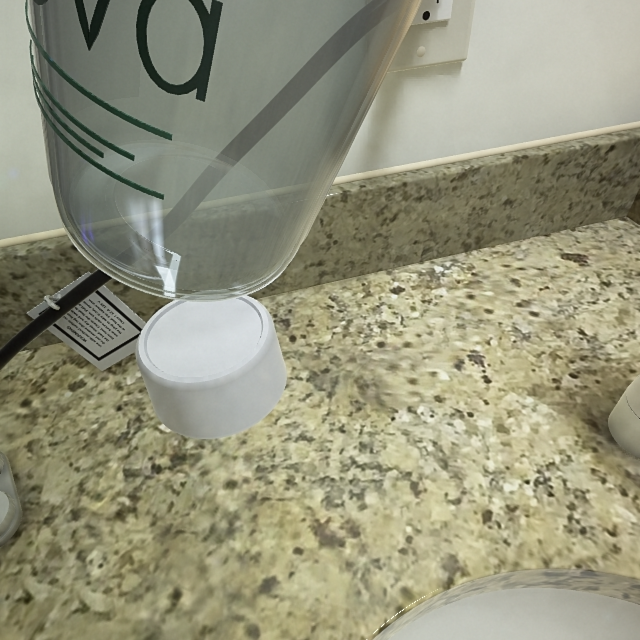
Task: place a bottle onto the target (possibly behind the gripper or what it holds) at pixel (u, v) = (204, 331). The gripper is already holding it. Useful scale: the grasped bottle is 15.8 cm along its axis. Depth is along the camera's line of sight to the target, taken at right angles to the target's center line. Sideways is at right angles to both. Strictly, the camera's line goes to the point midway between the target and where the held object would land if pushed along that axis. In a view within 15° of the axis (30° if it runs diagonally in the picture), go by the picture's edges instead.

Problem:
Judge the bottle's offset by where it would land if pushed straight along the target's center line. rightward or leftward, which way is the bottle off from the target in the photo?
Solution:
rightward
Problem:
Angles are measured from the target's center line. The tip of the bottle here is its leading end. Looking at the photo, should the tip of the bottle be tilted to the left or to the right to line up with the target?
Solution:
To the right.
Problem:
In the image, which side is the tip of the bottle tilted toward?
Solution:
Left
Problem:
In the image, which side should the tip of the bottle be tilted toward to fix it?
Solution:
Right
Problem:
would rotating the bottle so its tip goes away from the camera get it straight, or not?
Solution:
no
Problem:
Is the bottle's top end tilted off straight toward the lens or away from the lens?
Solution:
Toward the lens, 17 degrees.
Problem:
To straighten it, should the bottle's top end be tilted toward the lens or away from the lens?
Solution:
Away from the lens, 17 degrees.
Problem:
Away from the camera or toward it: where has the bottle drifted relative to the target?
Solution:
Away from it
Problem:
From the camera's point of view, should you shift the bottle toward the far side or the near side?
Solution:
The near side
